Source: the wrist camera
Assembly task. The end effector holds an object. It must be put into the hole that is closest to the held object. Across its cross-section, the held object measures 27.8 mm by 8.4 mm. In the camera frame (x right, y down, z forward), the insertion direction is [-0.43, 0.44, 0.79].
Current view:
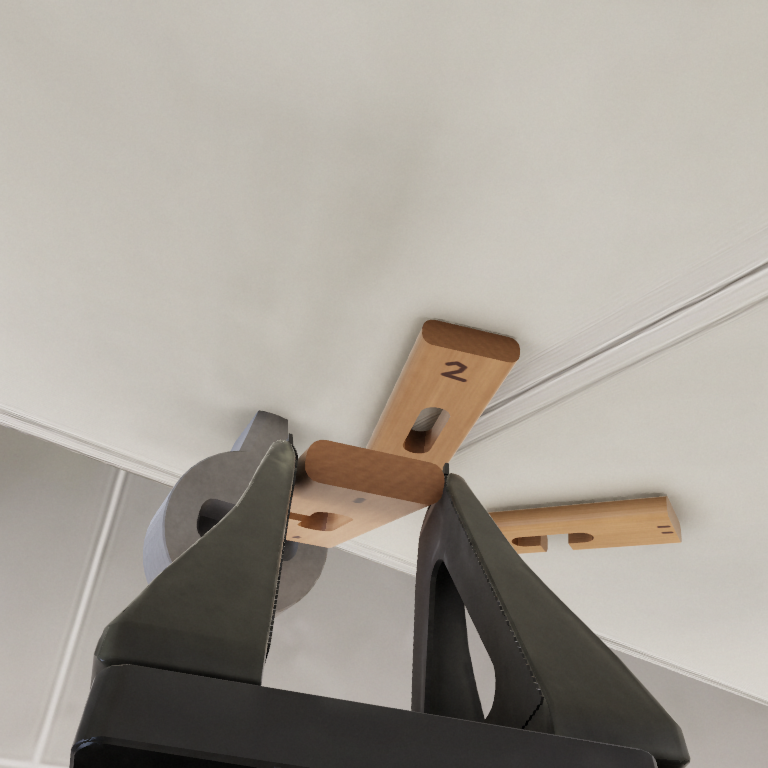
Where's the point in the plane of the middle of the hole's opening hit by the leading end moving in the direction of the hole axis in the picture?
[270, 547]

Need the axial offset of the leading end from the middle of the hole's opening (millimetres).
21.4

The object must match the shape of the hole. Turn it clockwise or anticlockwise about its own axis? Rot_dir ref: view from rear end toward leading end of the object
Clockwise

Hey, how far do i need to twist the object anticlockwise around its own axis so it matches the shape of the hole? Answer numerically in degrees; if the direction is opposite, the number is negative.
-3

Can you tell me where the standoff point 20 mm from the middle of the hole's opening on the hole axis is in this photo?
[270, 508]

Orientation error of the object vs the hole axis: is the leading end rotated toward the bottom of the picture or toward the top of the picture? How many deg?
13° up

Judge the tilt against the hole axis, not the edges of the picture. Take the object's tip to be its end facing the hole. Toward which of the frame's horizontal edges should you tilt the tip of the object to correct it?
Toward the bottom edge

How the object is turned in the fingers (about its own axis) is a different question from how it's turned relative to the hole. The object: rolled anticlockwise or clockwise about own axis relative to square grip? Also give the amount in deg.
0°

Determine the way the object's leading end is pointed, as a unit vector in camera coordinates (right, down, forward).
[-0.27, 0.27, 0.93]

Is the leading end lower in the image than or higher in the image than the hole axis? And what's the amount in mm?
4.8 mm lower

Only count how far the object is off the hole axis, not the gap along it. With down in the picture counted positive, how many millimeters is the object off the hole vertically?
4.8 mm

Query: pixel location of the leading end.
[294, 526]

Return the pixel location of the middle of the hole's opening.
[249, 529]

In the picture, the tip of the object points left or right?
right

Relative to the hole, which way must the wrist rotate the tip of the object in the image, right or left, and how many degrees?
Left, 9 degrees

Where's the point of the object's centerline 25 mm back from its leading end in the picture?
[310, 515]

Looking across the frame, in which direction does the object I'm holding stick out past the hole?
To the right.

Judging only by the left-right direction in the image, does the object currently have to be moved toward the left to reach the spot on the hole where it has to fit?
Yes
